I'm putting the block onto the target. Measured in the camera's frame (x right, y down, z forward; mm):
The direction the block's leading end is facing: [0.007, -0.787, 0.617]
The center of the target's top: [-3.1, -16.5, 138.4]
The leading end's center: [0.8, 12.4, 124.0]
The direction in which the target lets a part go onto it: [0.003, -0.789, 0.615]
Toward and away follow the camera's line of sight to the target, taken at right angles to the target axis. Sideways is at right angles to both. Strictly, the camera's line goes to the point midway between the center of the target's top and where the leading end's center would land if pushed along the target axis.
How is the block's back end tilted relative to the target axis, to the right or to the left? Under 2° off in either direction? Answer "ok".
ok

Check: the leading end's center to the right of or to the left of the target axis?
right

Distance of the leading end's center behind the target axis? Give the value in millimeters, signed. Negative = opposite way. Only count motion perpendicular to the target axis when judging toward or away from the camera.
6.4
